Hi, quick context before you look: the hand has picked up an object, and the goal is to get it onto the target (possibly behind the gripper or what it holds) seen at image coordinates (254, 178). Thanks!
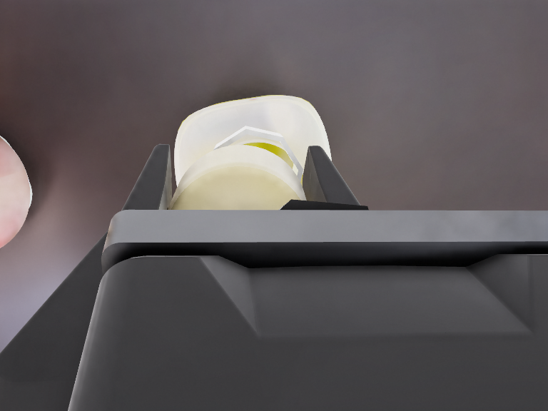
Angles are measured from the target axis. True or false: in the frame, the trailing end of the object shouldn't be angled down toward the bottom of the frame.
True
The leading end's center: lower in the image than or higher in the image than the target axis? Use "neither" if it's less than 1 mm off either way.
Lower
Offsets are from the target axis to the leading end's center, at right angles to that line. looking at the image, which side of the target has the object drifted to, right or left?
left
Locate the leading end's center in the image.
(239, 210)
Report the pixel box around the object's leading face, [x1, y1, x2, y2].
[173, 145, 305, 272]
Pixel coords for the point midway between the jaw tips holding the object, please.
(238, 161)
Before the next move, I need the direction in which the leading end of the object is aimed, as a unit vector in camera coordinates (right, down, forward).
[-0.04, -0.28, 0.96]
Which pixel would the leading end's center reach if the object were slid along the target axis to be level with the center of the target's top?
(239, 195)
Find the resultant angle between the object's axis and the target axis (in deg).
7°
